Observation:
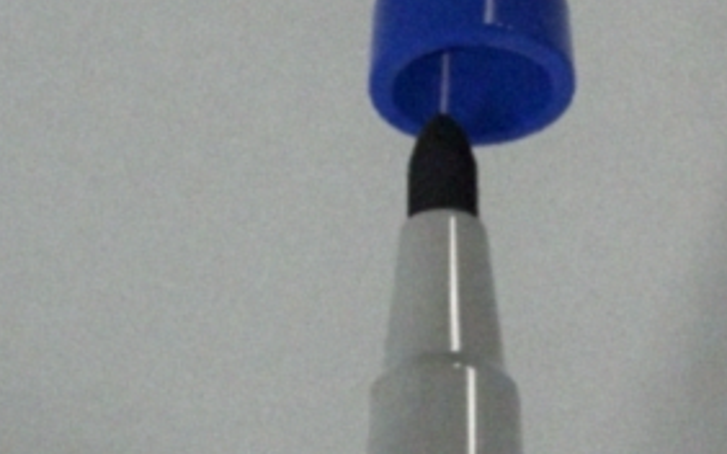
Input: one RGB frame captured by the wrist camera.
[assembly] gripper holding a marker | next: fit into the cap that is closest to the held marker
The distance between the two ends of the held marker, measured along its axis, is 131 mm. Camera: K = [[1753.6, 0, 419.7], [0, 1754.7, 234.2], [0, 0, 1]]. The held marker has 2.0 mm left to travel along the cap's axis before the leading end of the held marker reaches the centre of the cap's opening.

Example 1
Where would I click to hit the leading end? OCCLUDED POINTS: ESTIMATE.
x=442, y=116
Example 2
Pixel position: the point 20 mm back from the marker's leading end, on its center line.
x=444, y=394
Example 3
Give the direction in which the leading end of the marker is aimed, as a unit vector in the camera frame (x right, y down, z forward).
[0.00, -0.87, 0.49]
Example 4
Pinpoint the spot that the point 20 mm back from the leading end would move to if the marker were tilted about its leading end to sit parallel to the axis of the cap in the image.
x=445, y=394
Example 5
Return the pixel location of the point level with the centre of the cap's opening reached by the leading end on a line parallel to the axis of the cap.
x=441, y=91
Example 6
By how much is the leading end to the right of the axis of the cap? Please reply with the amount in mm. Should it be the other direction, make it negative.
-2.0
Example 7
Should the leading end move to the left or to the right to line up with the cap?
right
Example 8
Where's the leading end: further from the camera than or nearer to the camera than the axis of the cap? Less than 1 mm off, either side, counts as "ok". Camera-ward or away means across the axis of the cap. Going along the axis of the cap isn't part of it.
ok
